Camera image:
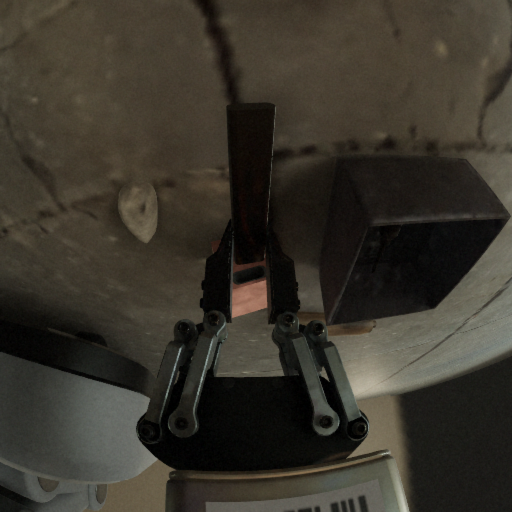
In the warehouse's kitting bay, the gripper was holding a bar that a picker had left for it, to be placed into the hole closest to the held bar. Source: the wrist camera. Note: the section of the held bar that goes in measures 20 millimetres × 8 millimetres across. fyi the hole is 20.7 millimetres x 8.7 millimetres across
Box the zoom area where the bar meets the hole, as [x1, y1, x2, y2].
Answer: [200, 160, 330, 290]
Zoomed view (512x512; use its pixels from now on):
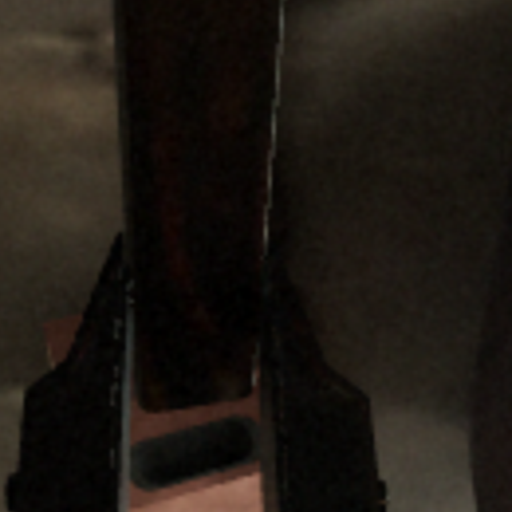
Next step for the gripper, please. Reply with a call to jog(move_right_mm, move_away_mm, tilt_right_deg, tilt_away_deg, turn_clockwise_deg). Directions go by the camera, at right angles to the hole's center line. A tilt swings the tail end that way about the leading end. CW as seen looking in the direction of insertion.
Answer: jog(0.0, -4.2, -1, -1, -6)
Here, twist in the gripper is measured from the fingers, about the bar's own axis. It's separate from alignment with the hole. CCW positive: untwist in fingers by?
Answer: -11°
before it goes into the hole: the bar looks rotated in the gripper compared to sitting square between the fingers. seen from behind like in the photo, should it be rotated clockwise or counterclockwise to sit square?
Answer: clockwise
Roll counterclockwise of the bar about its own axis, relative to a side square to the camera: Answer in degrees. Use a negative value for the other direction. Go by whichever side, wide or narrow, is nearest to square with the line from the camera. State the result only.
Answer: 12
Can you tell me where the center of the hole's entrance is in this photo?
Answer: (195, 452)
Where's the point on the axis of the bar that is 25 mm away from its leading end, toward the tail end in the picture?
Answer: (195, 285)
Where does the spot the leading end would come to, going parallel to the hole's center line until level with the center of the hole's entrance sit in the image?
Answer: (195, 432)
